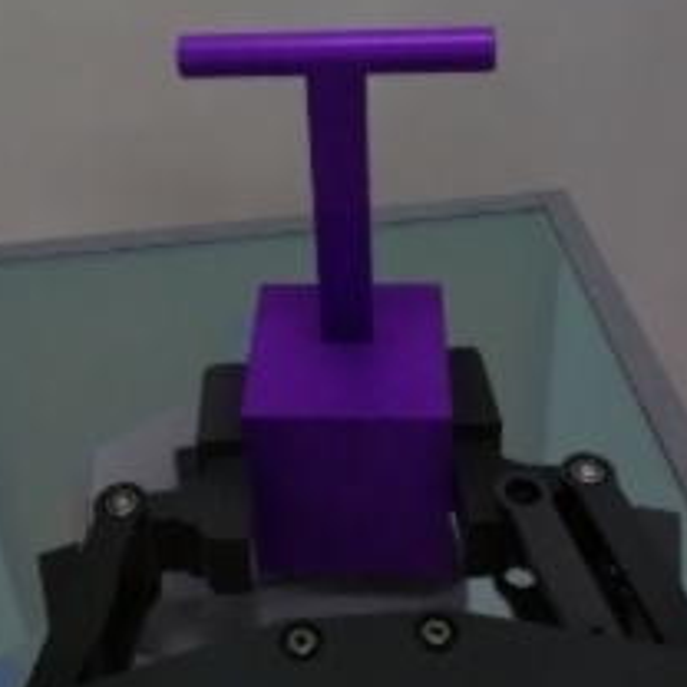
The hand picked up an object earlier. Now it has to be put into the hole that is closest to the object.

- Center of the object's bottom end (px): (354, 498)
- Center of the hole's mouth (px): (265, 507)
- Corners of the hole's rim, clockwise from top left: (173, 448), (343, 427), (371, 574), (173, 600)
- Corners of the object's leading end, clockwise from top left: (274, 431), (440, 432), (449, 577), (257, 573)
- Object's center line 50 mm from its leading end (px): (343, 259)
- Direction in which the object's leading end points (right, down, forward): [0.06, 0.87, 0.49]
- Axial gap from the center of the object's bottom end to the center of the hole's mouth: 4.6 mm
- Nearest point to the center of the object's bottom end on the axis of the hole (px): (263, 488)
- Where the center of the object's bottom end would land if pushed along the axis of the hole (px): (355, 517)
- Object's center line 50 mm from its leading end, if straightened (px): (342, 262)
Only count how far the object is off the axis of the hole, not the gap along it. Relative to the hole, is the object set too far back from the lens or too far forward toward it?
Too far forward toward the lens, 3.8 mm.
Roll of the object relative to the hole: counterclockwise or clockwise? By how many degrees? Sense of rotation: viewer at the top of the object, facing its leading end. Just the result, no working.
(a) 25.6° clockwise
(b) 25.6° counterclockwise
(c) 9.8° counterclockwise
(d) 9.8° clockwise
d
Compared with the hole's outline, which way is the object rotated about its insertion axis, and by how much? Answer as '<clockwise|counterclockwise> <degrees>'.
clockwise 9.8
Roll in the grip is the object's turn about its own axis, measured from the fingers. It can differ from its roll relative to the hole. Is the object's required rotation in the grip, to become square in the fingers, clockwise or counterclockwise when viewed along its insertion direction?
Counterclockwise
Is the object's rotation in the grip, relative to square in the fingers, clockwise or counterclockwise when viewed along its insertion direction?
Clockwise
